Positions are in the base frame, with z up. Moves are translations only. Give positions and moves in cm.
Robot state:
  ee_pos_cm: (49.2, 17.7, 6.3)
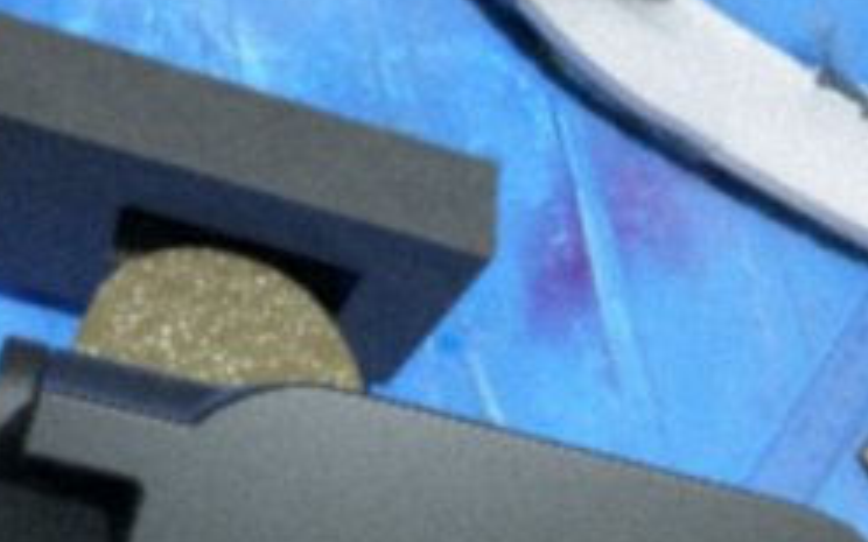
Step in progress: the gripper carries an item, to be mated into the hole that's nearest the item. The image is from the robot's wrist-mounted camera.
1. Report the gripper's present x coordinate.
49.2
